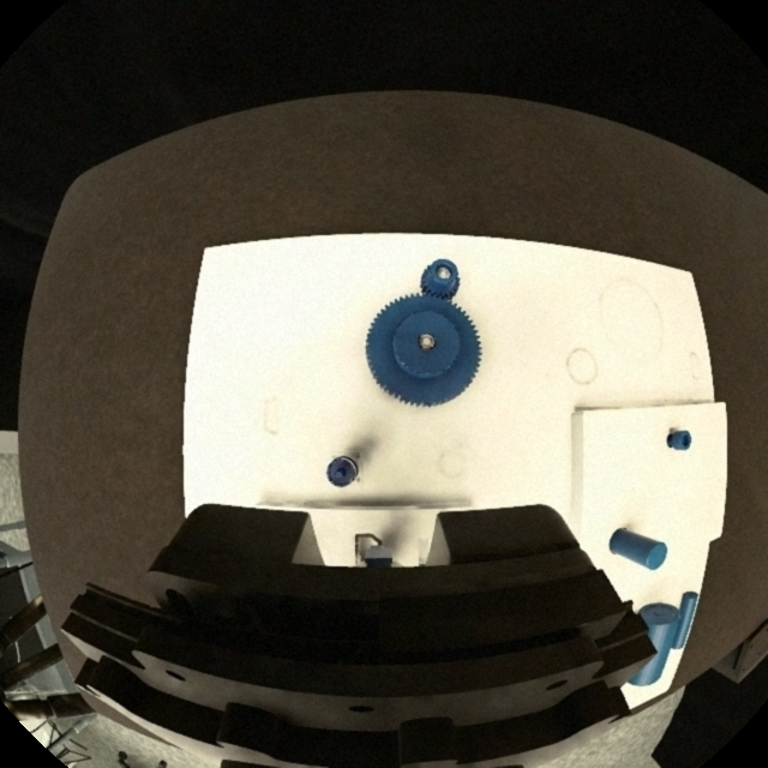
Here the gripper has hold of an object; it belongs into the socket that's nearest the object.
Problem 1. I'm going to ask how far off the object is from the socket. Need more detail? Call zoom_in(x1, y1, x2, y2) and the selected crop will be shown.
zoom_in(300, 490, 420, 610)
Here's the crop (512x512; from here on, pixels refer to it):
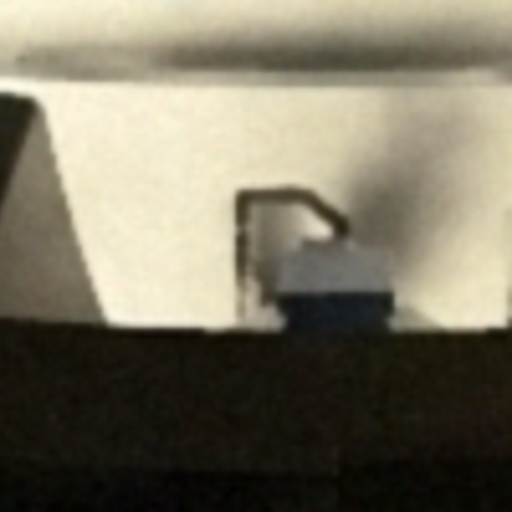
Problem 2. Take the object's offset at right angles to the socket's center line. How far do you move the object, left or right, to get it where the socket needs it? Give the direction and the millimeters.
6 mm left
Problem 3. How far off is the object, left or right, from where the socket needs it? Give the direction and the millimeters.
6 mm right
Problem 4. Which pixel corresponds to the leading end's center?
(338,304)
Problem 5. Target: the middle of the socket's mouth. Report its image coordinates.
(292,271)
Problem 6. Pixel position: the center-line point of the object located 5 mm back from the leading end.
(338,318)
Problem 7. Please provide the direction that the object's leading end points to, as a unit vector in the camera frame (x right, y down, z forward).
[-0.01, 0.17, 0.99]
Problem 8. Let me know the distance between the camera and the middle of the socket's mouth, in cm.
18.6 cm
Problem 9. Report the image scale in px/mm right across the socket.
8.2
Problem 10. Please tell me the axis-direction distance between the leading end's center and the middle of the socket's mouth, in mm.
7 mm
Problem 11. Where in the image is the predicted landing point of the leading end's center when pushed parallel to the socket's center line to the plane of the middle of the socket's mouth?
(339,285)
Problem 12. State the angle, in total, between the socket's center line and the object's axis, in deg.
2°
